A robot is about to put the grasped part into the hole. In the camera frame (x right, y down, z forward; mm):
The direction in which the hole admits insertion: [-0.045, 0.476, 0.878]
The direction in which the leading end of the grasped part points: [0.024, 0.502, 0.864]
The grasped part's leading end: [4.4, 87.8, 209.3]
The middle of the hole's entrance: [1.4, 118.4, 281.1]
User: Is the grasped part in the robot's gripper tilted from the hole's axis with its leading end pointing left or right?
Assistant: Right
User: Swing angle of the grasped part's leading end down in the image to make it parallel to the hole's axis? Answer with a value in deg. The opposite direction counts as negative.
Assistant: -2
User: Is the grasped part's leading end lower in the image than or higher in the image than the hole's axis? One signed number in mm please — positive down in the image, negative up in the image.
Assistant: +7.3
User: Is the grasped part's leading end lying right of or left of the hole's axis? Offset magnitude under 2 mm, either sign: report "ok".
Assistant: ok
